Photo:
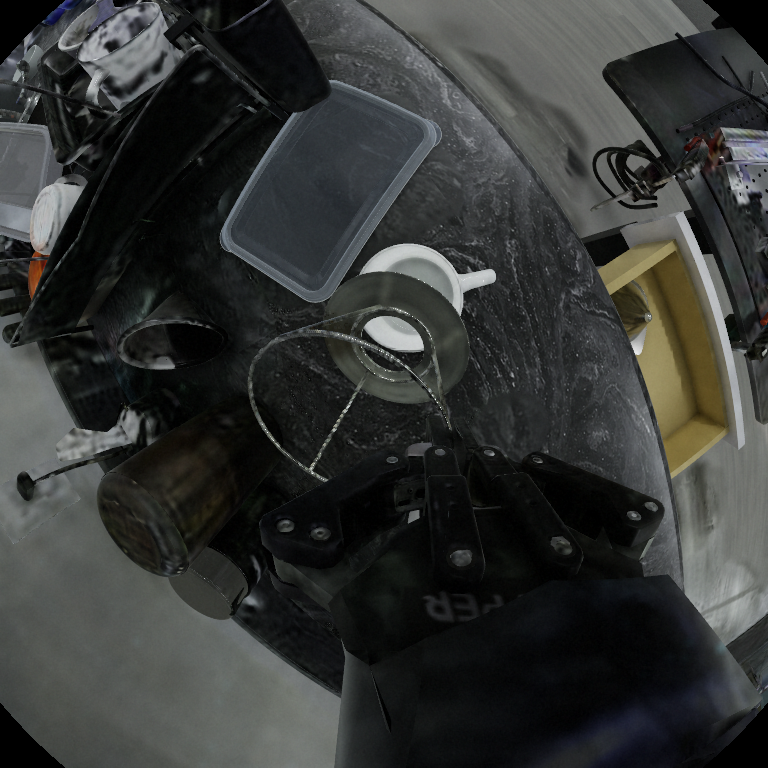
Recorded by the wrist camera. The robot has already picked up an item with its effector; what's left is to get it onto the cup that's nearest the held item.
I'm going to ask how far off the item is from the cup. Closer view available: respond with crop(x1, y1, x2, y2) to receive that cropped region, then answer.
crop(220, 160, 560, 500)
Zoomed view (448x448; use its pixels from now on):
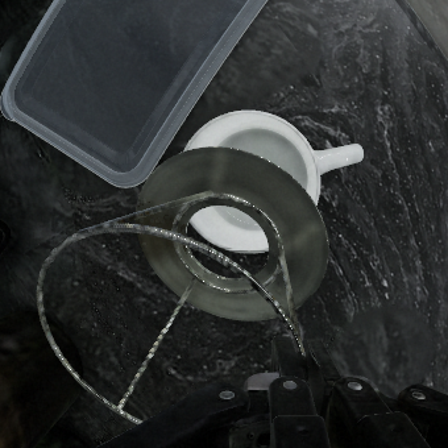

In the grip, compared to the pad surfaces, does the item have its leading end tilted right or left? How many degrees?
Right, 18 degrees

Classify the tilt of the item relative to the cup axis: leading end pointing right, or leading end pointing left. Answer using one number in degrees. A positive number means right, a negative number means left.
+12

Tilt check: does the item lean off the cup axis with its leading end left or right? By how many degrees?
Right, 12 degrees

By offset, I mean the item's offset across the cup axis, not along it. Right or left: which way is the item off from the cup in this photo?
It's off to the left.

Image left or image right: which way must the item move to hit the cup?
Image right

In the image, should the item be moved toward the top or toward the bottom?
Top

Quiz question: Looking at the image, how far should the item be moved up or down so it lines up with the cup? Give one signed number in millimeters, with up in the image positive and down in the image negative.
+29 mm

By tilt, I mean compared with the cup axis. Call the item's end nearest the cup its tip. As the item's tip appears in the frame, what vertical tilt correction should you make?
Tip tilted down

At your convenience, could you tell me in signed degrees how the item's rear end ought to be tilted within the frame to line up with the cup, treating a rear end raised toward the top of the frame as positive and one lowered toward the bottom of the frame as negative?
+22°
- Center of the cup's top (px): (247, 182)
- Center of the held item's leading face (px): (227, 242)
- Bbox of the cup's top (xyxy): [176, 109, 320, 253]
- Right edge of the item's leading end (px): (328, 257)
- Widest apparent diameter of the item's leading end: 202 px
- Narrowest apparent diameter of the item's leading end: 163 px
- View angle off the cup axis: 5 degrees
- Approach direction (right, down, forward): [0.15, -0.28, 0.95]
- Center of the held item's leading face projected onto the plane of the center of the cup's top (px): (233, 234)
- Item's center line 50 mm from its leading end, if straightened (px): (211, 264)
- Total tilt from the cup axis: 25 degrees
